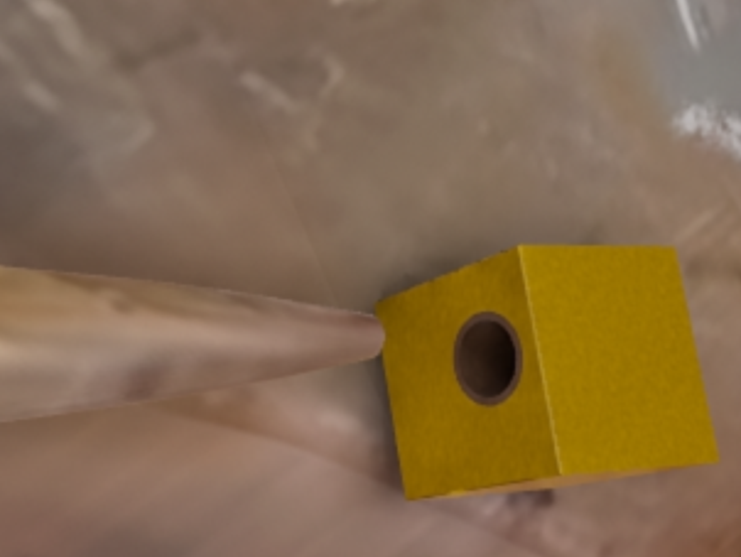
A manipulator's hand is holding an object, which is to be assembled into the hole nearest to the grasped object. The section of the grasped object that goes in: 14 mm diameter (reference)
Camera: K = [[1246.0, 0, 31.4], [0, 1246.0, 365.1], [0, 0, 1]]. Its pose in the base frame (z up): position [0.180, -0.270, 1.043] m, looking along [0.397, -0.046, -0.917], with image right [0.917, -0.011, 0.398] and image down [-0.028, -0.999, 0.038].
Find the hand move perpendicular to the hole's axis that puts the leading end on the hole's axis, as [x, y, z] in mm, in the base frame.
[0.0, -5.1, 0.4]
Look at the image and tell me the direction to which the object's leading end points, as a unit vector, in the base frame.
[1.00, 0.00, 0.02]
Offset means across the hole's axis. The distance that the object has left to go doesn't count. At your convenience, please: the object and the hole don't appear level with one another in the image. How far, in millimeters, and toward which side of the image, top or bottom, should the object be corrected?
Toward the bottom, 5 mm
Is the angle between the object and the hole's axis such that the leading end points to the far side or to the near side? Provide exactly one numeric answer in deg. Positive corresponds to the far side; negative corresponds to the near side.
-1.2
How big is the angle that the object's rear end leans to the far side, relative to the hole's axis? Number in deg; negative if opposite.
1.2
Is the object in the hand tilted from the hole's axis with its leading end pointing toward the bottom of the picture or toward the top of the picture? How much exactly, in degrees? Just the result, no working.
0.2 deg down
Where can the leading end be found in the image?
(378, 336)
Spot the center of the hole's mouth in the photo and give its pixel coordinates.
(486, 358)
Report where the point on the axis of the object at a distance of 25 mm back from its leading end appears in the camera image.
(270, 338)
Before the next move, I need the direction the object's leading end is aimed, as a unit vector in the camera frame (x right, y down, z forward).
[0.93, -0.02, 0.38]
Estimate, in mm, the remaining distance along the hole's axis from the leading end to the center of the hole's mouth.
27 mm
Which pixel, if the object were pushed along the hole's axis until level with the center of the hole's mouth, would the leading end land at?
(485, 333)
